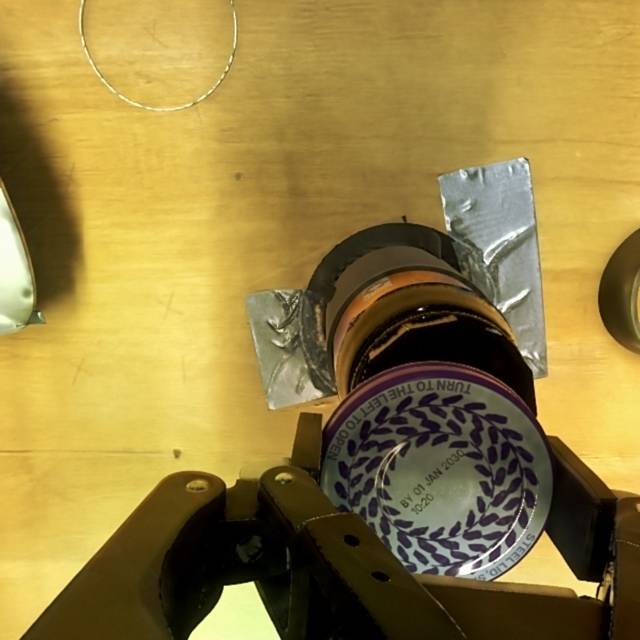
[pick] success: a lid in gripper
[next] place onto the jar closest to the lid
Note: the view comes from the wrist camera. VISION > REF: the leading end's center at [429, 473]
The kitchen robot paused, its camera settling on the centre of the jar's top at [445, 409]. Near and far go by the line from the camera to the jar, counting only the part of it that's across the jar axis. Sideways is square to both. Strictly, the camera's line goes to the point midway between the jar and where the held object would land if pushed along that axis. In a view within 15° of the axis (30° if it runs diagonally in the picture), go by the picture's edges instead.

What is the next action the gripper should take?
Tilt the lid's back end 3.4 deg away from the camera, pivoting on its leading end. Shift the lid 12.2 mm right and 4.4 mm toward the camera. Then push it straight on.

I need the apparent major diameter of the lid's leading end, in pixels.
234 px

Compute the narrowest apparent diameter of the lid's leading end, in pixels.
216 px

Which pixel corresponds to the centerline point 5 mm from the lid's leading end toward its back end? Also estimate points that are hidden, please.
[432, 481]

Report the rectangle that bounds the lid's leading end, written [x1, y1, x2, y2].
[313, 360, 547, 578]

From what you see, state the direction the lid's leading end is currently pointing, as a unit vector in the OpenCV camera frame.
[0.03, -0.18, 0.98]

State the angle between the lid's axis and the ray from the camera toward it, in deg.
27.6 deg

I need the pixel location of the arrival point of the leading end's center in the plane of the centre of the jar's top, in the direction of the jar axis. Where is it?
[415, 434]
